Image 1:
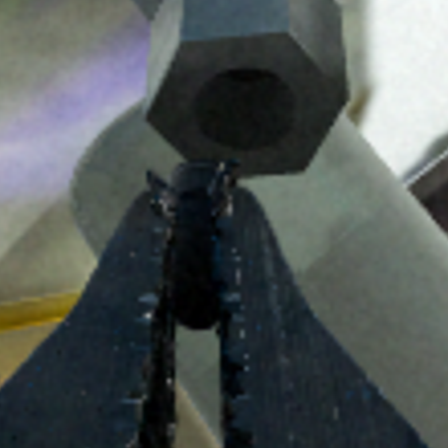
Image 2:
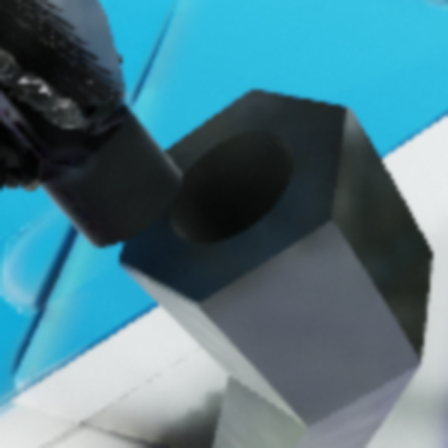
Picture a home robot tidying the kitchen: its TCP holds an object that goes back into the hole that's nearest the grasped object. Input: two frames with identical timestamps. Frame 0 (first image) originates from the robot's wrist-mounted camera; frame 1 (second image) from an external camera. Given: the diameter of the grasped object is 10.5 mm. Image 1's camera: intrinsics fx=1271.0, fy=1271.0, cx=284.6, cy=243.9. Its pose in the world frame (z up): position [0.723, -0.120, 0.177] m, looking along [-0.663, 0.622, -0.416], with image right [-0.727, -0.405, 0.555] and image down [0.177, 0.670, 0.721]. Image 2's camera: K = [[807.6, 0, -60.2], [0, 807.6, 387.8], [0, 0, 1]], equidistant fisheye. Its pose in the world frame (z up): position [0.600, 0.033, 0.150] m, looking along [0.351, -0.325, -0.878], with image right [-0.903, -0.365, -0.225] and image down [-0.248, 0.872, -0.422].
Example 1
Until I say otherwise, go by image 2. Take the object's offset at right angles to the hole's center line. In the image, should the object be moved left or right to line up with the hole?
Right
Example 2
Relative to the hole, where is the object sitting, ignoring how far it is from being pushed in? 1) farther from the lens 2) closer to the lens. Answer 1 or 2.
2
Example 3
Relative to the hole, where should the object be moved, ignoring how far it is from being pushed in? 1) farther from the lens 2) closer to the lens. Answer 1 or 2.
1
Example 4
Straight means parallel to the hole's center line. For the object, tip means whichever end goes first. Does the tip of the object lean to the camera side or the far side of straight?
It leans to the camera side, by 10°.
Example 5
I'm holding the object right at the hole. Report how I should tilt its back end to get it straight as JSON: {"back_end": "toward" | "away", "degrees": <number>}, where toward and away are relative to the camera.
{"back_end": "toward", "degrees": 10}
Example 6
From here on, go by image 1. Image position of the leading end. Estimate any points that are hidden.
(201, 191)
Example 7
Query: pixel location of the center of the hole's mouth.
(245, 110)
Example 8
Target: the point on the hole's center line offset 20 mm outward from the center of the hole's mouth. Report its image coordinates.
(246, 204)
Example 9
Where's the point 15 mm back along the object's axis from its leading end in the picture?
(199, 250)
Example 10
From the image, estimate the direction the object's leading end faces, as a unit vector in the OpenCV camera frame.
[-0.03, -0.55, 0.84]
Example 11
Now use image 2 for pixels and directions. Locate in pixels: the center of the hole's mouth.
(229, 184)
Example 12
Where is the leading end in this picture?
(134, 207)
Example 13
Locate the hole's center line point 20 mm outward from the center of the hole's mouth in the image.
(107, 43)
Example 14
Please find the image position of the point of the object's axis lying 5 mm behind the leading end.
(101, 166)
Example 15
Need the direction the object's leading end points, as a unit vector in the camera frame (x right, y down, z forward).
[0.68, 0.62, 0.39]
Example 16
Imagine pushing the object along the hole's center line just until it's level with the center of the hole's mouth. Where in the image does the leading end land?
(187, 263)
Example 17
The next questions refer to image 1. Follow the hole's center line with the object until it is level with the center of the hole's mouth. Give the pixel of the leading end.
(203, 151)
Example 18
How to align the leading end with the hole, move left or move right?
Right
